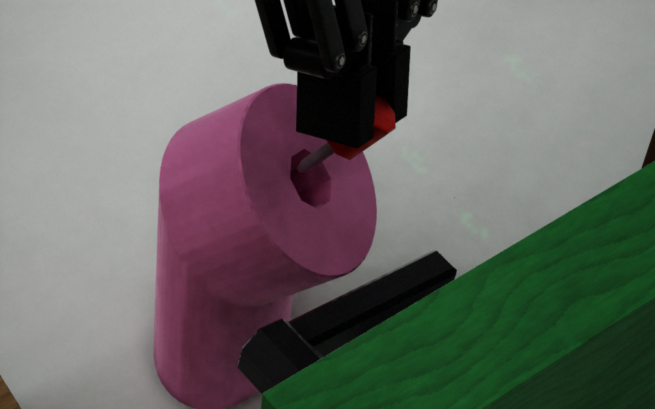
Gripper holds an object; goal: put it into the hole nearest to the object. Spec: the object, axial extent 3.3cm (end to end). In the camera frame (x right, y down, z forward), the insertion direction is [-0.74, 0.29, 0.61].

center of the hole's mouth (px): [311, 178]
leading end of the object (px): [298, 170]
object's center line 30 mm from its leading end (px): [373, 117]
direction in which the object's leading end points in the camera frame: [-0.64, 0.43, 0.64]
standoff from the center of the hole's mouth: 3.3 mm
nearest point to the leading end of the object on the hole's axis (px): [320, 175]
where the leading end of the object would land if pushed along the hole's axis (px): [289, 174]
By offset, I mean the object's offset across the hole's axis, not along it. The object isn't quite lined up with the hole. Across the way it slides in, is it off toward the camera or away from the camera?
toward
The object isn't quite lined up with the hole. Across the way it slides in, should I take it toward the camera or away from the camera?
away
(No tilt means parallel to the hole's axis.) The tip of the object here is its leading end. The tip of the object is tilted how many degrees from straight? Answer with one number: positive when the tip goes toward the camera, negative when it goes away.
-2°
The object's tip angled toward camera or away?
away
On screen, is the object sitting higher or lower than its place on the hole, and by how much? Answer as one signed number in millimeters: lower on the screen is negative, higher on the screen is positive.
+3.4 mm
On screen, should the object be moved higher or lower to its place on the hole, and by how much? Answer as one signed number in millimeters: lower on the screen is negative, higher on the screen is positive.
-3.4 mm
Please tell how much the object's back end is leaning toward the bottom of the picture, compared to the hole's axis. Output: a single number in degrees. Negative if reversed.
-10
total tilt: 10°
